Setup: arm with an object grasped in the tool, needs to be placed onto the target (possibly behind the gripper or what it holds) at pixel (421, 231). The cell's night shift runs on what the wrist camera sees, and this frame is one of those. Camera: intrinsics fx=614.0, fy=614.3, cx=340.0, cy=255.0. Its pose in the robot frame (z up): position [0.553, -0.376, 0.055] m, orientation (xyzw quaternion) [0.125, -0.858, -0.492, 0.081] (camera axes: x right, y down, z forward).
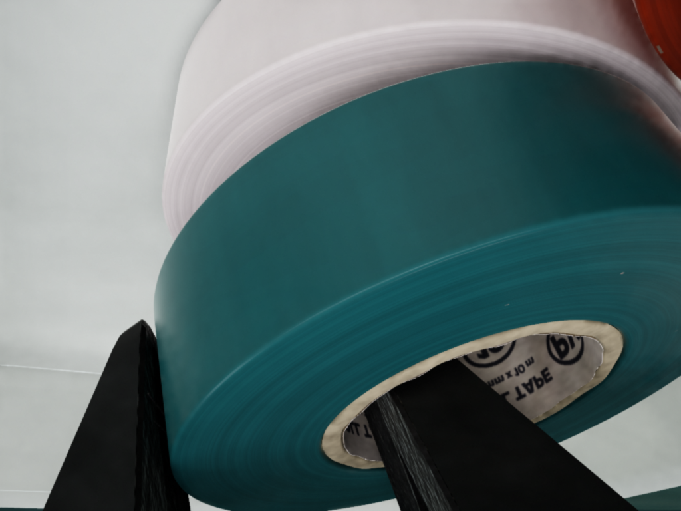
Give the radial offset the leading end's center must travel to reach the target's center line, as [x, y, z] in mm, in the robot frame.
[-2.4, 3.2, 0.0]
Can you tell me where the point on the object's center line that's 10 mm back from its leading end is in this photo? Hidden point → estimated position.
[446, 342]
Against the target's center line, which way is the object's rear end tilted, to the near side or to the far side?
Near side
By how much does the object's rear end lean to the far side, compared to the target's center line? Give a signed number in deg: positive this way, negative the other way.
-3
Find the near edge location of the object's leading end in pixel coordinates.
[394, 81]
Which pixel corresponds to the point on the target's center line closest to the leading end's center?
[427, 291]
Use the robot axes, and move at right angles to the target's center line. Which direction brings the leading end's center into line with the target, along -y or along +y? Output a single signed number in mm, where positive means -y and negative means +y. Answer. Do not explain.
-3.2
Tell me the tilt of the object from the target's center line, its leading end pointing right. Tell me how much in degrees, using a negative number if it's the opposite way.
-15
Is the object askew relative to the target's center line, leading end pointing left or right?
Left
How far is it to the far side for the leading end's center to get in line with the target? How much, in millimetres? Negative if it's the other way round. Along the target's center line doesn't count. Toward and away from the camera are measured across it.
4.0
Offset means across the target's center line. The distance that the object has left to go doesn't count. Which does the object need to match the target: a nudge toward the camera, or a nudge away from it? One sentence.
It needs a nudge away from the camera.
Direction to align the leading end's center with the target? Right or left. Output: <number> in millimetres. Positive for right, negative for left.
0.8
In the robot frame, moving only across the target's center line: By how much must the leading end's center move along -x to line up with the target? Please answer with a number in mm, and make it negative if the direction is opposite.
2.4
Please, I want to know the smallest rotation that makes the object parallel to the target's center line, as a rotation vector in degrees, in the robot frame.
[-9, 12, 0]
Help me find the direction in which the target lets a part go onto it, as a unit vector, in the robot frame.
[0.00, 0.00, -1.00]
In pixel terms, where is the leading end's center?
[420, 279]
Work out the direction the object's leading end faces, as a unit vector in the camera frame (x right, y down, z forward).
[-0.26, -0.78, 0.56]
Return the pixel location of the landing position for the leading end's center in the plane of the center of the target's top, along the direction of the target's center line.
[414, 217]
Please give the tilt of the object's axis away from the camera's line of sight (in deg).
60°
